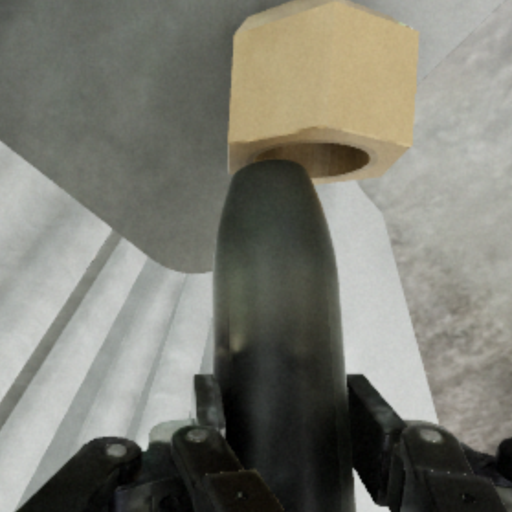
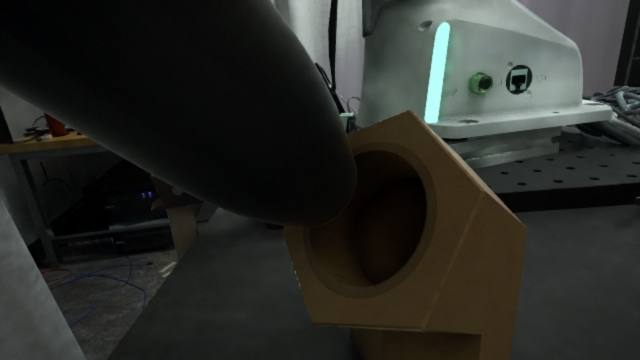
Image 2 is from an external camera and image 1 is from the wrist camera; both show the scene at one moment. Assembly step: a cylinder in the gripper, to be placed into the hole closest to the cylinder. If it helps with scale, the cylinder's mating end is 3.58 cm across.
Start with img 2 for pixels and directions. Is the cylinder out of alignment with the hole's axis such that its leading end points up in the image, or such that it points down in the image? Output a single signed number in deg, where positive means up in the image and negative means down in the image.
-12
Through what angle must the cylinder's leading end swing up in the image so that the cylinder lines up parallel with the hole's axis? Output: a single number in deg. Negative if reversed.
+12
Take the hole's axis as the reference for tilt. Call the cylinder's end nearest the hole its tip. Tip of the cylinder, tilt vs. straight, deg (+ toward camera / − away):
-5°
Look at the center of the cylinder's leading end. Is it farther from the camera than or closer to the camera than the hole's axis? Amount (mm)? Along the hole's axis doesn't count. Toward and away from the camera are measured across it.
farther, 13.2 mm
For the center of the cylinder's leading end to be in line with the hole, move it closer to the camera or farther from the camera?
closer
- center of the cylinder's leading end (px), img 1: [268, 175]
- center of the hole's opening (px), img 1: [310, 162]
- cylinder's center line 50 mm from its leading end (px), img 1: [275, 324]
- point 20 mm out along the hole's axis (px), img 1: [306, 223]
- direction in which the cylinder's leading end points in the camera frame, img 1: [0.00, -0.98, 0.21]
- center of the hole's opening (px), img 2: [360, 215]
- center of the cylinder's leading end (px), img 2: [318, 189]
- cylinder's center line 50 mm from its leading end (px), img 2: [174, 56]
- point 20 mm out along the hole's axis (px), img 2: [308, 191]
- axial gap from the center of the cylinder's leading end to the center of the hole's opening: 5.2 mm
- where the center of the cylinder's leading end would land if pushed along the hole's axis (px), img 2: [330, 194]
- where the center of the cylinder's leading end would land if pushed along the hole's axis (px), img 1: [269, 160]
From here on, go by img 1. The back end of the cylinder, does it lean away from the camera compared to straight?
No
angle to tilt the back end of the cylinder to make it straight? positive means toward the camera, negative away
-12°
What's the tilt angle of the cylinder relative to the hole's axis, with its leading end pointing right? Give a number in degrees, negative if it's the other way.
-6
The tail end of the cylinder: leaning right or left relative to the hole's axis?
right
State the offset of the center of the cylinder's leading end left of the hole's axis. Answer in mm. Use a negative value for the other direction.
+13.0
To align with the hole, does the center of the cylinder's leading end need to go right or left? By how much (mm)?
right, 13.0 mm
